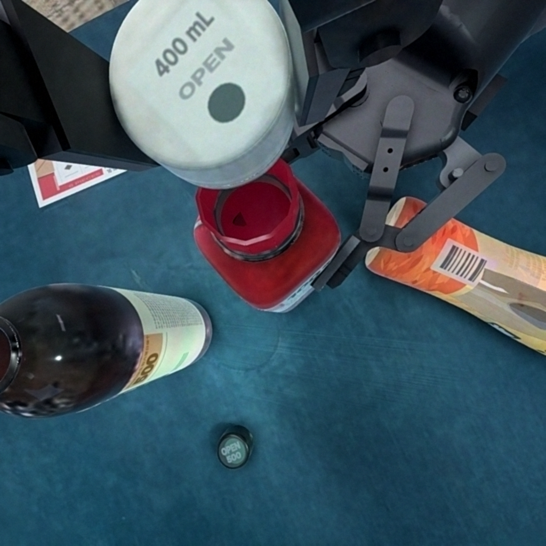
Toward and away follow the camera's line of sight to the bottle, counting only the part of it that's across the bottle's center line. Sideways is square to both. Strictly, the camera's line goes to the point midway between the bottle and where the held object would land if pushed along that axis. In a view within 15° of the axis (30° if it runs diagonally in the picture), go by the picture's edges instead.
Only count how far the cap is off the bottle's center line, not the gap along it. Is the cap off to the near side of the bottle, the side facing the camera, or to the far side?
far
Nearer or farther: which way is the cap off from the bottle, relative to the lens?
Farther
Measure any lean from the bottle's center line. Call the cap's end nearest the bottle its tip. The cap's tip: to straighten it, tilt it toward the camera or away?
Toward, by 11°.
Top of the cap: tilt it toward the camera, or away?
Away
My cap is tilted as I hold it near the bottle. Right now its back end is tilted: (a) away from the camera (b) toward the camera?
b
